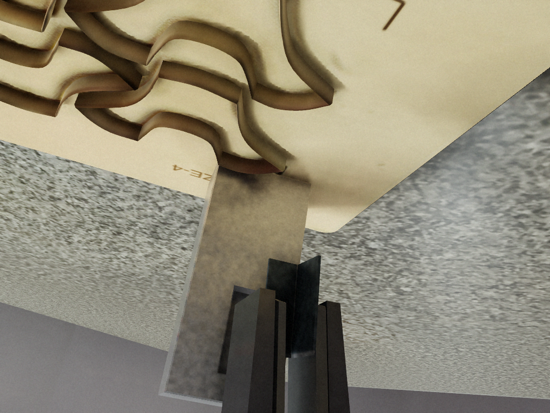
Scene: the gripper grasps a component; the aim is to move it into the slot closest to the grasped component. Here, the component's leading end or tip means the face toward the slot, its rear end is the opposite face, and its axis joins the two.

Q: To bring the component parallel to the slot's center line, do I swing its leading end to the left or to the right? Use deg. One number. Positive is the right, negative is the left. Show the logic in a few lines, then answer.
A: Leading end at [279, 307]
10 mm back along its center line: [298, 301]
If it were straight, that would be at [291, 299]
The difference has a component of 6.3 px to the right
At about 3.85 px/mm, that's 6.3 / 3.85 = 1.6 mm
Its rear end leans asin(1.6 / 10) = 9° that way, so its leading end points to the left
So: 9
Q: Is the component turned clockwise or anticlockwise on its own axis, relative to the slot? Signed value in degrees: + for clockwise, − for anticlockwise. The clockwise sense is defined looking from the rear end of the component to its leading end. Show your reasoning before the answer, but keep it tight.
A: Across its leading end, its midline runs from [275, 356] to [283, 262]
Matched to the slot, that would run from [272, 355] to [286, 263]
So it's rolled about 4° anticlockwise
So: -4
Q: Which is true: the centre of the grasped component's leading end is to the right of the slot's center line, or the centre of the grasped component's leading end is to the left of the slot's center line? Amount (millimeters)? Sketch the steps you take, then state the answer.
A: Leading end at [279, 307], slot at [244, 331]
Gap along the axis ≈ 34.9 mm
Pushed straight in, it lands at [248, 327]
Its miss has a component of 3.3 px to the right
Scale that way ≈ 3.01 px/mm
Offset = 3.3 / 3.01 = 1.1 mm
So: 1.1 mm right
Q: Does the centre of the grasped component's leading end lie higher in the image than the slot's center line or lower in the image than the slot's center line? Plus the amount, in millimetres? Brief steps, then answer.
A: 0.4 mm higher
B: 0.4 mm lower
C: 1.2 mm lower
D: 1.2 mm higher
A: Leading end at [279, 307], slot at [244, 331]
Gap along the axis ≈ 34.9 mm
Pushed straight in, it lands at [248, 327]
Its miss has a component of 3.8 px toward the top of the picture
Scale that way ≈ 3.14 px/mm
Offset = 3.8 / 3.14 = 1.2 mm
So: D
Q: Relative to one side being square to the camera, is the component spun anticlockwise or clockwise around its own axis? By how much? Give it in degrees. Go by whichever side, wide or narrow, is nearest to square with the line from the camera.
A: 26° clockwise
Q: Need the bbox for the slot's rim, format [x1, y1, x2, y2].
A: [216, 285, 270, 380]
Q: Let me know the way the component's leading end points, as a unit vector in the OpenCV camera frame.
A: [-0.44, 0.32, 0.84]
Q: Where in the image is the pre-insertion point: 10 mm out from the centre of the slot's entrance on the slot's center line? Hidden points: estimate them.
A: [252, 326]
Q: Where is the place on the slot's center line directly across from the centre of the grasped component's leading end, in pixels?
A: [275, 311]
